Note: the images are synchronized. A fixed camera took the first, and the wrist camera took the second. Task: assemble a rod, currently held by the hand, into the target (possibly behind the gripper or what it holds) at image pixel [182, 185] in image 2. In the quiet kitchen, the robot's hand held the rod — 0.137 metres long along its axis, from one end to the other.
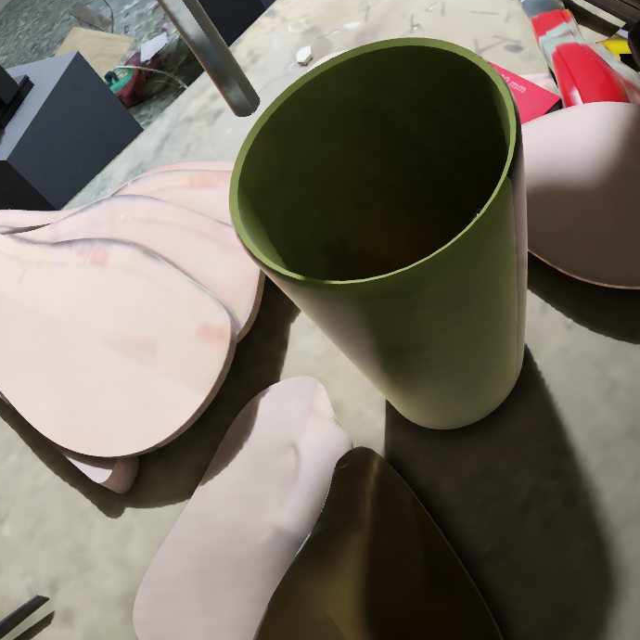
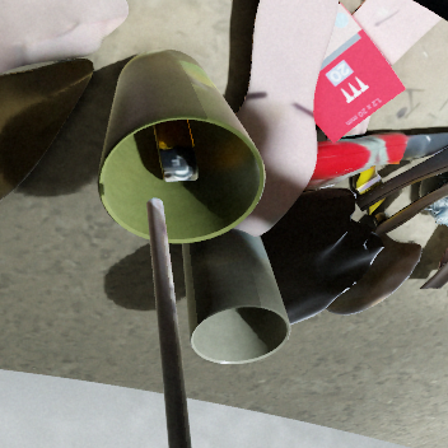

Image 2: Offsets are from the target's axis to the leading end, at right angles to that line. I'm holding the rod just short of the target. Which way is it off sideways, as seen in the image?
Left.
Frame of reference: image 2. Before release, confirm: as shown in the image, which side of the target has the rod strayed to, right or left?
Left
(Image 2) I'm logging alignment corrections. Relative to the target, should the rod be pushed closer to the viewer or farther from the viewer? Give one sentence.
It should be pushed farther from the viewer.
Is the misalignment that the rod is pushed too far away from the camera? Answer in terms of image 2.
No
